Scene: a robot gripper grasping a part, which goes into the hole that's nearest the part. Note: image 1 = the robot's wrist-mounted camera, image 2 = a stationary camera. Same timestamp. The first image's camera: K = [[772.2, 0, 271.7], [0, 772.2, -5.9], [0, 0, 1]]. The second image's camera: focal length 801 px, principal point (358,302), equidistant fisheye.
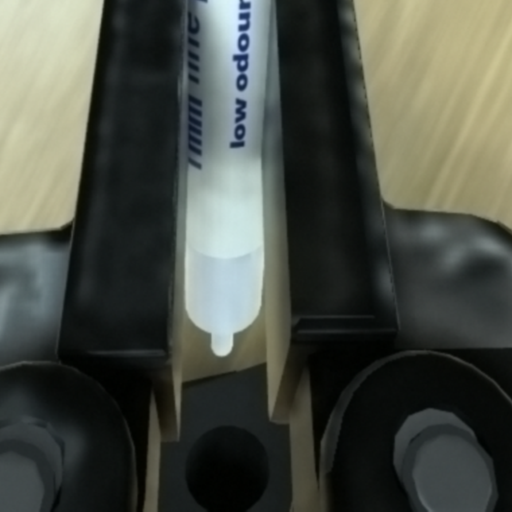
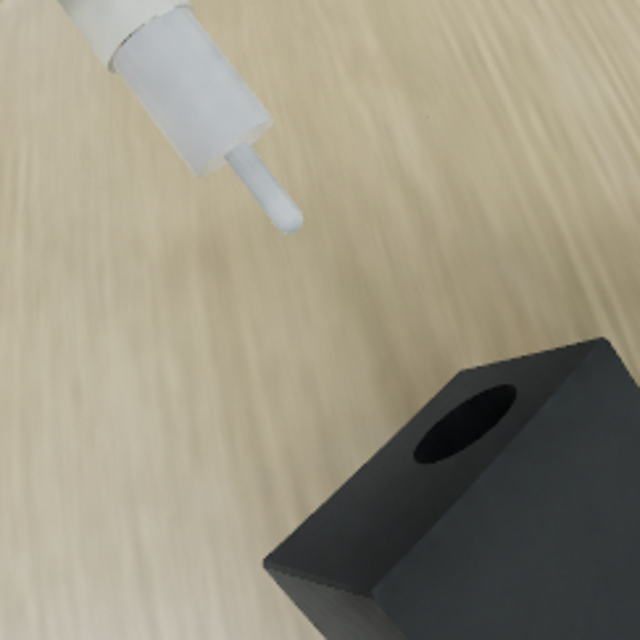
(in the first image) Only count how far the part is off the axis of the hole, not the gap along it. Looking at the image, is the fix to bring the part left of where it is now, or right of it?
The fix is to bring it right.

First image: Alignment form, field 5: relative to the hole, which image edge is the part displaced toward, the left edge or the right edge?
Left edge

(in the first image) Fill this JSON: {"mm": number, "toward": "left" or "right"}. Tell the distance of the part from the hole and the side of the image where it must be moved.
{"mm": 2, "toward": "right"}

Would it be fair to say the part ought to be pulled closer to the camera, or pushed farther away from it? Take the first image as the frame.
pulled

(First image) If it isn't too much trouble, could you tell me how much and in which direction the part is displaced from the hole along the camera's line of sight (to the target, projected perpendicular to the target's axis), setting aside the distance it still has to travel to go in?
3 mm away from the camera

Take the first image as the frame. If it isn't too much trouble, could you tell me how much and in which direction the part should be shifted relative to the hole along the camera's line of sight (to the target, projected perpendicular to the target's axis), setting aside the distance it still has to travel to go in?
3 mm toward the camera
